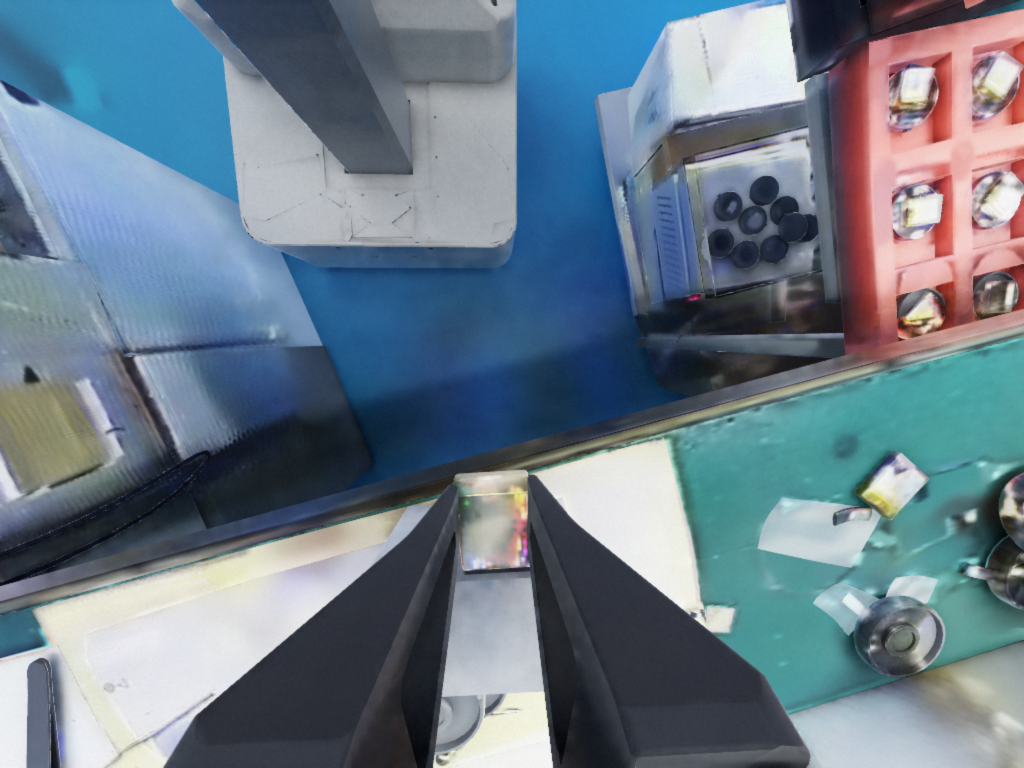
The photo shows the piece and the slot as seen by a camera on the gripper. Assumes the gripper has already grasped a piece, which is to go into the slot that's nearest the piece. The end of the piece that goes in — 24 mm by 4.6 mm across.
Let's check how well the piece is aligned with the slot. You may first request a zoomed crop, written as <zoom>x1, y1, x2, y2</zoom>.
<zoom>390, 430, 560, 600</zoom>
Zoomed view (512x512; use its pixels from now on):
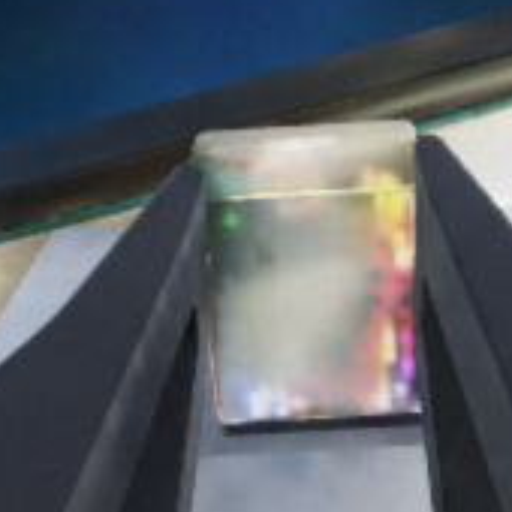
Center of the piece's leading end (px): (324, 407)
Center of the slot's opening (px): (325, 412)
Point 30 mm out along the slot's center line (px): (306, 167)
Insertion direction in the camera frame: [0.06, 0.99, 0.14]
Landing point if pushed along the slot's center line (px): (325, 423)
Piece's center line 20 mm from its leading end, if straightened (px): (311, 243)
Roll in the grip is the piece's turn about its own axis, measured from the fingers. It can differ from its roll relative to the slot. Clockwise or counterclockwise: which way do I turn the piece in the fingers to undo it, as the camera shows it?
counterclockwise
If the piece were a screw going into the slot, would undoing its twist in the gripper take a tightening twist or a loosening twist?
It would take a loosening twist of 2.2 degrees.
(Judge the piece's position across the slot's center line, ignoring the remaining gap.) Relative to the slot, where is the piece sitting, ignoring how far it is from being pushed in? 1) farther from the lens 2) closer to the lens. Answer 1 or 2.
2
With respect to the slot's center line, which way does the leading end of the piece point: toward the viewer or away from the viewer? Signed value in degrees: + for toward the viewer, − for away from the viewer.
-1.0
